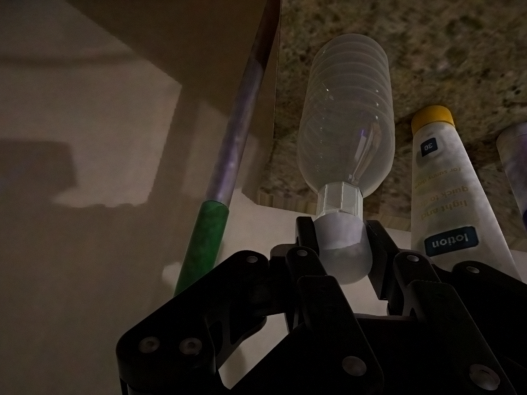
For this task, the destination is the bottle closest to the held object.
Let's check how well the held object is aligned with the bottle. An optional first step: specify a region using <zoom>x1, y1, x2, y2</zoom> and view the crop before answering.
<zoom>280, 180, 390, 290</zoom>
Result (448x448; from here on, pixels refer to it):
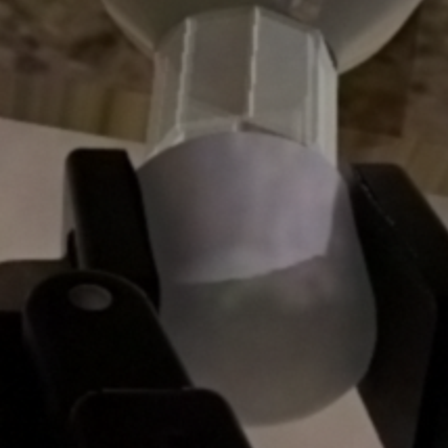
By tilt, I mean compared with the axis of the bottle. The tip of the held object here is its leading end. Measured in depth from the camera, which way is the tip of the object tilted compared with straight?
Away from the camera
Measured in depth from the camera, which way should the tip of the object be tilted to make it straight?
Toward the camera
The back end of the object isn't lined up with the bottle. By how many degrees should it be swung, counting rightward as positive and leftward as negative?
-10°
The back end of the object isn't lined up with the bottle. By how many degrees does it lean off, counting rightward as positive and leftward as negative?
+10°
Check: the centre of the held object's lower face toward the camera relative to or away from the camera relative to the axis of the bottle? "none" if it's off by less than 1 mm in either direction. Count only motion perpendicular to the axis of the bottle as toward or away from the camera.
none
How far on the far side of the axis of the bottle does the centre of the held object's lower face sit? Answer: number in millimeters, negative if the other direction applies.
0.5
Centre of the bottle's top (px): [237, 174]
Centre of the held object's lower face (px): [230, 219]
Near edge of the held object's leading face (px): [233, 128]
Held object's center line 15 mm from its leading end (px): [246, 312]
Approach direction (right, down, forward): [0.20, -0.74, 0.65]
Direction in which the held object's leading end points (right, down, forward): [0.05, -0.62, 0.79]
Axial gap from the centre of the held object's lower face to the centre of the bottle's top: 6.5 mm
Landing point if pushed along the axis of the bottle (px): [233, 176]
